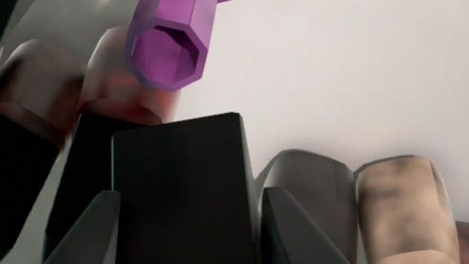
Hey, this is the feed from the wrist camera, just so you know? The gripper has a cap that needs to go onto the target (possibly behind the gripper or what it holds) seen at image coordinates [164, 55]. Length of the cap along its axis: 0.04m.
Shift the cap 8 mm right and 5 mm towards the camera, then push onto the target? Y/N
No. That move goes the wrong way. Tilt the cap's back end 8.5° left and 3.5° away from the camera, pivoting on its leading end. Move the cap 8 mm left and 5 mm towards the camera. Then guide it straight on.
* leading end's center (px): (186, 173)
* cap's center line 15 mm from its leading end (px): (191, 244)
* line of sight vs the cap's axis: 38.8°
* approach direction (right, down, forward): [0.09, -0.48, 0.87]
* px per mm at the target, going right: 5.8
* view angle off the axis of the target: 33.6°
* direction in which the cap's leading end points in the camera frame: [-0.07, -0.46, 0.89]
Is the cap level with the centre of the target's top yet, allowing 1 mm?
no
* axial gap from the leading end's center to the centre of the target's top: 22 mm
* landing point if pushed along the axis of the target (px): (202, 89)
